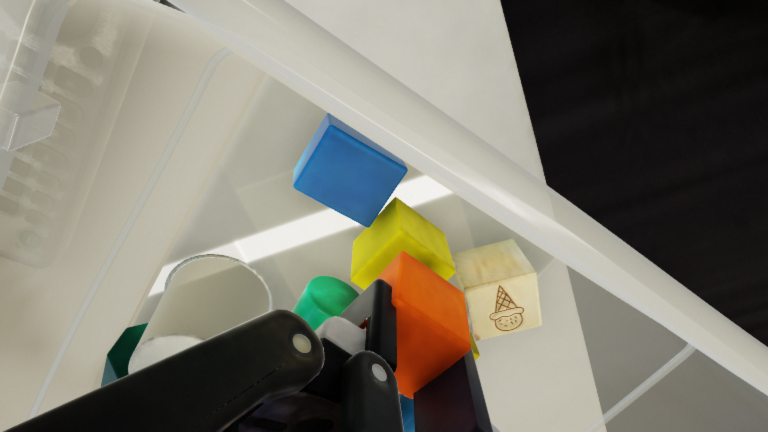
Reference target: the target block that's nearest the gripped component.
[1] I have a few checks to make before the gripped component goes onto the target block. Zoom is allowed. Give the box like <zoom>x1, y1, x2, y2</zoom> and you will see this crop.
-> <zoom>310, 210, 500, 400</zoom>
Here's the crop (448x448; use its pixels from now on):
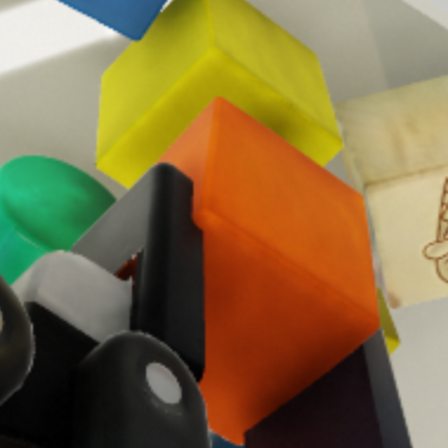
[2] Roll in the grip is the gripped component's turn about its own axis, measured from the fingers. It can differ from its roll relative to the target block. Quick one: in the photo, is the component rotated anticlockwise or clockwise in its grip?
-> It's rotated anticlockwise in its grip.
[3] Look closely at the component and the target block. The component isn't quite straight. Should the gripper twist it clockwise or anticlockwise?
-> clockwise
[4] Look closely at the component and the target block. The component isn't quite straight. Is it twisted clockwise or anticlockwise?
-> anticlockwise
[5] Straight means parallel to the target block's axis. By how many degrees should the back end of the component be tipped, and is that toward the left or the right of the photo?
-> 7°, toward the right.
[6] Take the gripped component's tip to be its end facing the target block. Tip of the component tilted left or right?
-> Right
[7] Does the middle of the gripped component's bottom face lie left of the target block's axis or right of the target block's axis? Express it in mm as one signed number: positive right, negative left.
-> 0
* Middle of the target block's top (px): (221, 158)
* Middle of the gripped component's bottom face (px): (232, 206)
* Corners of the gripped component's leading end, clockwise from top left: (218, 90), (369, 193), (244, 309), (100, 219)
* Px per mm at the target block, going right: 6.0
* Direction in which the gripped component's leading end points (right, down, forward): [0.07, -0.44, 0.89]
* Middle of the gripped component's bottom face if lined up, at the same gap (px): (230, 207)
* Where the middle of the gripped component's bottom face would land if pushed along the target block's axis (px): (223, 158)
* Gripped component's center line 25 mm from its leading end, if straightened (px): (253, 323)
